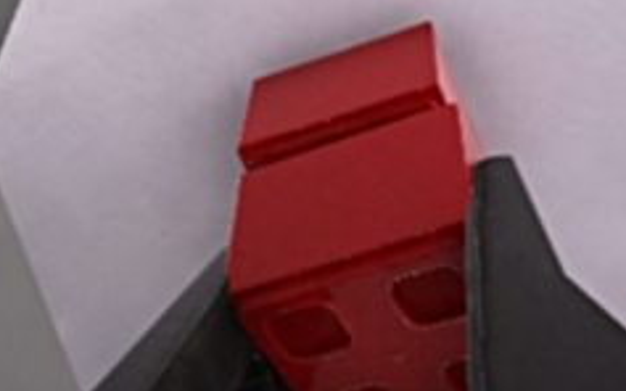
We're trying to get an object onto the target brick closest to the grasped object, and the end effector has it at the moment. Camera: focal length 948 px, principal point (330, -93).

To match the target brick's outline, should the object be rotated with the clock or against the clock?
with
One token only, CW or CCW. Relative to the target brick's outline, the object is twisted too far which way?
CCW
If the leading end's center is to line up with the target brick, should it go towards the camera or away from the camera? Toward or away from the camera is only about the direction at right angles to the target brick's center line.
Away
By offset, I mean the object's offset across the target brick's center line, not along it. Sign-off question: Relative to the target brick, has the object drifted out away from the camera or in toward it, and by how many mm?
In toward the camera, 4 mm
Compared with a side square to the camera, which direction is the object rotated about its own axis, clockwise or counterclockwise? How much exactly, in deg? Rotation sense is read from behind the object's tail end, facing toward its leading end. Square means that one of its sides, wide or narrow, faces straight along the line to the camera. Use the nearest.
Counterclockwise, 22 degrees
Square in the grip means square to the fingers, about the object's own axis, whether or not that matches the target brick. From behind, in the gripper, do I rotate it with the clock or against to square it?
with
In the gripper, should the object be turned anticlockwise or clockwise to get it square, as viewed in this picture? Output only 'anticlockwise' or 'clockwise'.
clockwise
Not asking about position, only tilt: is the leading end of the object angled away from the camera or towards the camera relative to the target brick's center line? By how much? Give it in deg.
Towards, 8 degrees
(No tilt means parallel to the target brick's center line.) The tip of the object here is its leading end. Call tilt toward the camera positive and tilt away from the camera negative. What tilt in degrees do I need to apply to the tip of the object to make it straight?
-8°
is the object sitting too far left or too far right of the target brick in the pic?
too far right
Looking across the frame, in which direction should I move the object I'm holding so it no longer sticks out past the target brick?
To the left.
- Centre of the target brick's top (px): (374, 210)
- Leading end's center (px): (391, 218)
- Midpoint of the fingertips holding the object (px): (379, 233)
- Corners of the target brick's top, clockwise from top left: (243, 160), (433, 99), (500, 259), (320, 311)
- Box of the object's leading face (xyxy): [237, 100, 539, 318]
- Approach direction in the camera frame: [0.05, -0.35, 0.94]
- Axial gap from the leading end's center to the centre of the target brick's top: 7 mm
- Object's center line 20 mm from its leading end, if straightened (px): (394, 330)
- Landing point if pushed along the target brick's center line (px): (391, 187)
